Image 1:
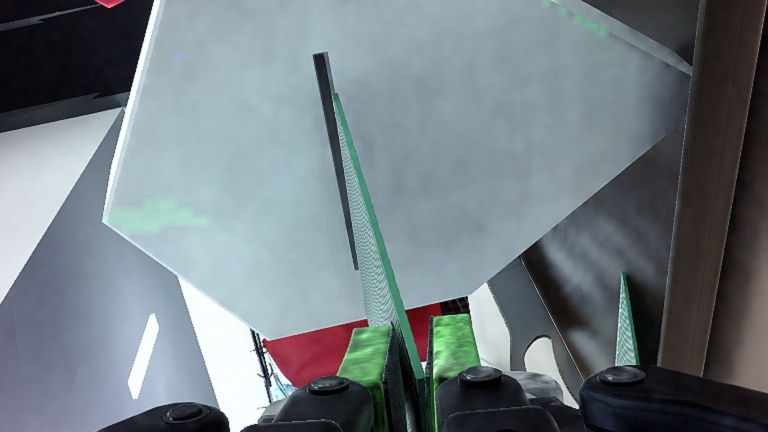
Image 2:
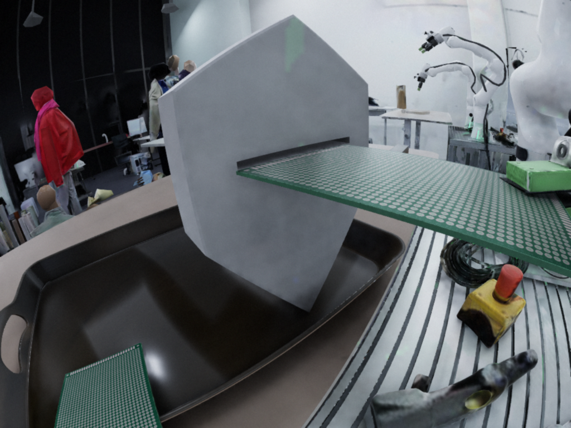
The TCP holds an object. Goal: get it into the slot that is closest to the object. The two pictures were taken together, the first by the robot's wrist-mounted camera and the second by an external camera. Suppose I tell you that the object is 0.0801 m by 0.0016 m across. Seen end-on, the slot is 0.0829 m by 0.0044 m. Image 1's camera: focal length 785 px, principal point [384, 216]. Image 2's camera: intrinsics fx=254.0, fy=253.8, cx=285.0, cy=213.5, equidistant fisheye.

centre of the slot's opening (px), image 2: [303, 149]
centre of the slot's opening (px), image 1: [342, 172]
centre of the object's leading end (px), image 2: [302, 155]
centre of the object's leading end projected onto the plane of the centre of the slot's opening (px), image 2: [291, 153]
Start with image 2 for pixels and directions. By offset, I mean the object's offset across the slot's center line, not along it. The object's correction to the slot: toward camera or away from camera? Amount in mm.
Away from camera, 8.3 mm.
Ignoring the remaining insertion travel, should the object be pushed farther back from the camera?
Yes.
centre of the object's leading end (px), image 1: [352, 210]
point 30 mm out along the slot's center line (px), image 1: [357, 228]
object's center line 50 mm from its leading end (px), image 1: [377, 306]
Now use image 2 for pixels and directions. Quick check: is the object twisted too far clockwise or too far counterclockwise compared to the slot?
clockwise
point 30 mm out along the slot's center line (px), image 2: [346, 157]
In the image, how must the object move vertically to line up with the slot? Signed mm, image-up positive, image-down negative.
+3.1 mm
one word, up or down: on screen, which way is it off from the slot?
down
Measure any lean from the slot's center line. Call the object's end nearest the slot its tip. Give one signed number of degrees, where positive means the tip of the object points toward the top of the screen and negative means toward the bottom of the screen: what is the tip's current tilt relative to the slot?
-2
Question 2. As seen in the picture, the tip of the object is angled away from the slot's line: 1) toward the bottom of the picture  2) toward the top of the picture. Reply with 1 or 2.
1
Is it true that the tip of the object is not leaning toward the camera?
No
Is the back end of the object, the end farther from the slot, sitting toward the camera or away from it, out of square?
Away from it
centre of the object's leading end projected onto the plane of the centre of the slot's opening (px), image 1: [348, 194]
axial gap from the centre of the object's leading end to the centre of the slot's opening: 0.0089 m
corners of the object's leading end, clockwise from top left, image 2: [235, 170], [346, 144], [345, 147], [236, 174]
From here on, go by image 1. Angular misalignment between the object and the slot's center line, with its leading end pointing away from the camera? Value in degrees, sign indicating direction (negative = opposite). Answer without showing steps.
5
